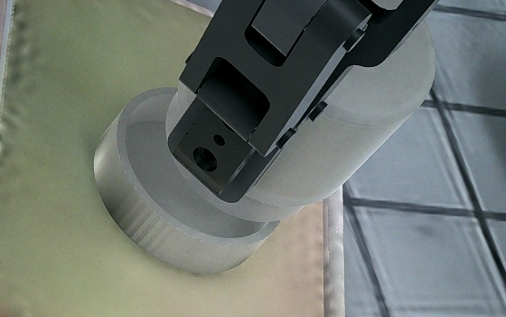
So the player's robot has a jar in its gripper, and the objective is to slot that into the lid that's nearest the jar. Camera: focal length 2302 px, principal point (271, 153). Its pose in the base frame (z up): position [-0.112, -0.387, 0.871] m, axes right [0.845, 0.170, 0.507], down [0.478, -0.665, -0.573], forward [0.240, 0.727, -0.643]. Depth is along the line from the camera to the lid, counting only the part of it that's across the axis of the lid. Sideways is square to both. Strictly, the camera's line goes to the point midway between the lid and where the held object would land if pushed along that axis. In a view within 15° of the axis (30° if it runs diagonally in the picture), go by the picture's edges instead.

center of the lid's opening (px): (202, 164)
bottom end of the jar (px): (243, 146)
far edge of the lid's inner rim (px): (239, 121)
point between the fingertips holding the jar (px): (274, 100)
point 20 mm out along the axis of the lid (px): (244, 116)
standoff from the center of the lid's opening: 4.8 mm
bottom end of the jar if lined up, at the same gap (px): (212, 153)

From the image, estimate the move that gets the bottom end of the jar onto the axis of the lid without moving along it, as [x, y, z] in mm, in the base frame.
[-7.1, -7.6, 0.0]

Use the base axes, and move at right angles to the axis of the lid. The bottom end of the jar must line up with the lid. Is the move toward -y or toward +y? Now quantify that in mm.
7.6 mm -y

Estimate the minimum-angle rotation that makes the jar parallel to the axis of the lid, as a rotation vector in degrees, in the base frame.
[-7, 2, 0]

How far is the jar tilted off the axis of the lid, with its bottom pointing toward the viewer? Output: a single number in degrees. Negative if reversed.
-8

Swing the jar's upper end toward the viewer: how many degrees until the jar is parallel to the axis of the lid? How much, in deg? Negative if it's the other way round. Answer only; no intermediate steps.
-8

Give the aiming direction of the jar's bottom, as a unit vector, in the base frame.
[0.03, 0.13, -0.99]

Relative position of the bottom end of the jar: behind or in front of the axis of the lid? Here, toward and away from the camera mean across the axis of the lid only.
behind

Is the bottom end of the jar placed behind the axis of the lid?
yes
